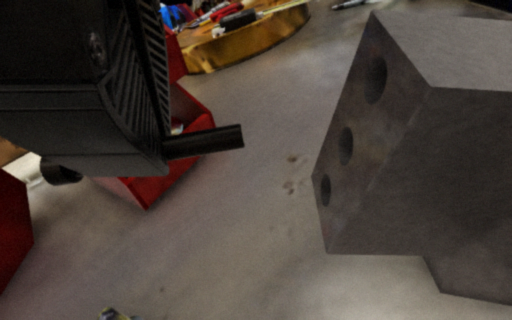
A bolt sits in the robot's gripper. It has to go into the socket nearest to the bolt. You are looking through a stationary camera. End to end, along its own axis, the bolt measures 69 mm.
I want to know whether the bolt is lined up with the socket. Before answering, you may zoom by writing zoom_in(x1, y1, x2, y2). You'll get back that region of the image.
zoom_in(140, 10, 400, 270)
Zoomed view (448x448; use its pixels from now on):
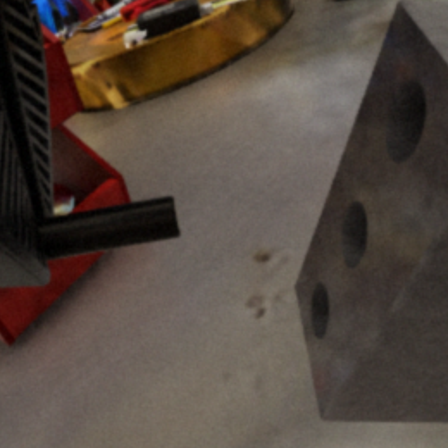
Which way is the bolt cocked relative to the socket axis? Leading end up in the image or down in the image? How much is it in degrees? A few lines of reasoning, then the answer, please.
Leading end at (177, 216)
20 mm back along its center line: (79, 233)
If it were straight, that would be at (74, 211)
The difference has a component of 22.3 px down in the image
At about 5.1 px/mm, that's 22.3 / 5.1 = 4.4 mm
Its tail end leans asin(4.4 / 20) = 13° that way, so its leading end points up in the image
Final answer: 13° up
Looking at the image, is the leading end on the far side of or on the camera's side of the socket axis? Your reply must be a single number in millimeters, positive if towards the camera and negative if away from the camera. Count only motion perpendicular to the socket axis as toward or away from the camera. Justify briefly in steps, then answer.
Leading end at (177, 216), socket at (353, 234)
Gap along the axis ≈ 34.2 mm
Pushed straight in, it lands at (347, 224)
Its miss has a component of 7.1 px away from the camera
Scale that way ≈ 1.93 px/mm
Offset = 7.1 / 1.93 = 3.7 mm
Final answer: -3.7
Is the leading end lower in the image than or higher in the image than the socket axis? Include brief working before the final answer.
Leading end at (177, 216), socket at (353, 234)
Gap along the axis ≈ 34.2 mm
Pushed straight in, it lands at (347, 224)
Its miss has a component of 10.4 px up in the image
Scale that way ≈ 5.06 px/mm
Offset = 10.4 / 5.06 = 2.1 mm
Final answer: higher
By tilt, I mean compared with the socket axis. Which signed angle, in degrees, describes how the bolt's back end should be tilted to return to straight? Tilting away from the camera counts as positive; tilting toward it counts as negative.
-7°
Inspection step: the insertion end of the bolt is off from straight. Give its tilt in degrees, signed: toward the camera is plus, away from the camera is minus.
7°
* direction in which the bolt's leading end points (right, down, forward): [0.98, -0.17, -0.07]
